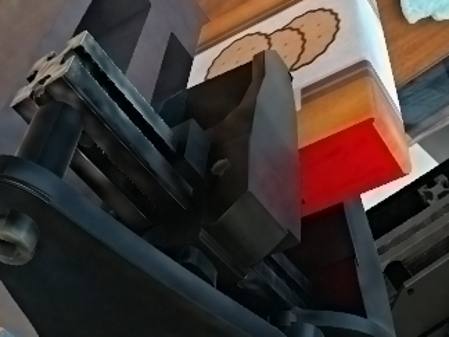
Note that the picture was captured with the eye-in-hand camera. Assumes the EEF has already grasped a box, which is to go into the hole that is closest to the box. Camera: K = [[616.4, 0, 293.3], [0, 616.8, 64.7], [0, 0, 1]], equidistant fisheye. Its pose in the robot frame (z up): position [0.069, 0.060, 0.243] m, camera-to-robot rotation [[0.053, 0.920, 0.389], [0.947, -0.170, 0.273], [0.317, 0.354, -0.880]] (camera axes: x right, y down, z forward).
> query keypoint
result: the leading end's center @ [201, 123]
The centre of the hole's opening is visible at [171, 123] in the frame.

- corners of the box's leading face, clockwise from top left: [200, 25], [232, 67], [204, 256], [155, 208]
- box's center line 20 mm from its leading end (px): [270, 91]
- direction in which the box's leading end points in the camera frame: [-0.87, 0.41, 0.28]
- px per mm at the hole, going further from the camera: 1.7
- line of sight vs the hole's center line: 63°
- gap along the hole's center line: 10.0 mm
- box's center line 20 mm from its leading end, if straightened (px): [270, 90]

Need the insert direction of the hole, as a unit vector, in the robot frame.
[0.44, -0.83, -0.34]

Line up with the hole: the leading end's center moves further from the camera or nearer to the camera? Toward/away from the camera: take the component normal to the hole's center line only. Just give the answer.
further

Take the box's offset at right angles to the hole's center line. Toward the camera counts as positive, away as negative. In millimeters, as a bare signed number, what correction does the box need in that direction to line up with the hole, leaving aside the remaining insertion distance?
-4.9

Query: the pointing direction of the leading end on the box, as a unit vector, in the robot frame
[0.44, -0.81, -0.38]

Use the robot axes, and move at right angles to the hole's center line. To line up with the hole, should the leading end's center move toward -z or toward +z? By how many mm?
5.5 mm -z

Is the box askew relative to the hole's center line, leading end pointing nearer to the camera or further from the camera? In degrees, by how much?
2° further

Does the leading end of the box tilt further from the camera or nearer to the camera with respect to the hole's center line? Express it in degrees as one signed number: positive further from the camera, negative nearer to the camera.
2

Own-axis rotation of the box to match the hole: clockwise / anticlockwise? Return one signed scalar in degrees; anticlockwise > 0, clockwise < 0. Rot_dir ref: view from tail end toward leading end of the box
0

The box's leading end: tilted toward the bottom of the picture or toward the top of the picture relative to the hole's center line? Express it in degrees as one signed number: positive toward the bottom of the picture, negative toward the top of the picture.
0
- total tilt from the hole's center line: 2°
